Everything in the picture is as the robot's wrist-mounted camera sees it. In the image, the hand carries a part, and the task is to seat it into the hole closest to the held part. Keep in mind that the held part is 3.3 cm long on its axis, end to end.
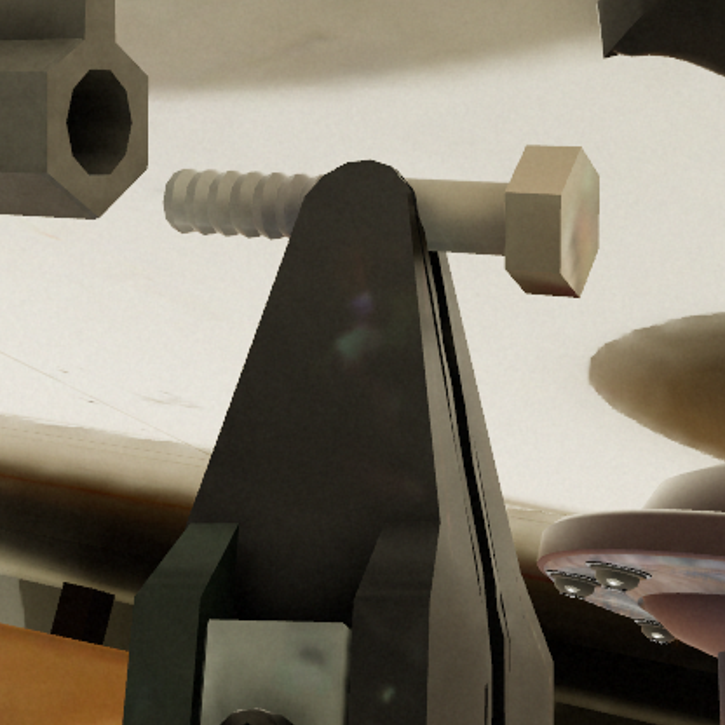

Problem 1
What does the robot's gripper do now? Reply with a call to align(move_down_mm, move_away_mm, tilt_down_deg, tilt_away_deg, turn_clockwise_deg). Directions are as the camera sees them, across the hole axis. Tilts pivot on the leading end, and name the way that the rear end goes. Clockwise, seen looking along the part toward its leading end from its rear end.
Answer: align(-6.3, 0.0, -1, -4, 0)
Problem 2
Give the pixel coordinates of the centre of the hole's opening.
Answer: [100, 122]
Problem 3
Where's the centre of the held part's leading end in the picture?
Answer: [177, 200]
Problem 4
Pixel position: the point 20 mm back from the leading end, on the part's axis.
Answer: [404, 213]
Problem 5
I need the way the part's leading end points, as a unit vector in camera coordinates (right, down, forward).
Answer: [-0.86, -0.06, 0.51]
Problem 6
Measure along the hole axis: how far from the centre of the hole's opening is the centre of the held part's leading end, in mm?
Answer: 8.3 mm
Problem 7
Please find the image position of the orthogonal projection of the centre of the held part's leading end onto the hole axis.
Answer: [180, 123]
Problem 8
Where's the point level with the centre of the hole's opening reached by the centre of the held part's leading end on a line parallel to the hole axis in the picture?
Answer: [97, 196]
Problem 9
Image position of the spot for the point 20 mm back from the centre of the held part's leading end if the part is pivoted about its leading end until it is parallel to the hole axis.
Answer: [397, 210]
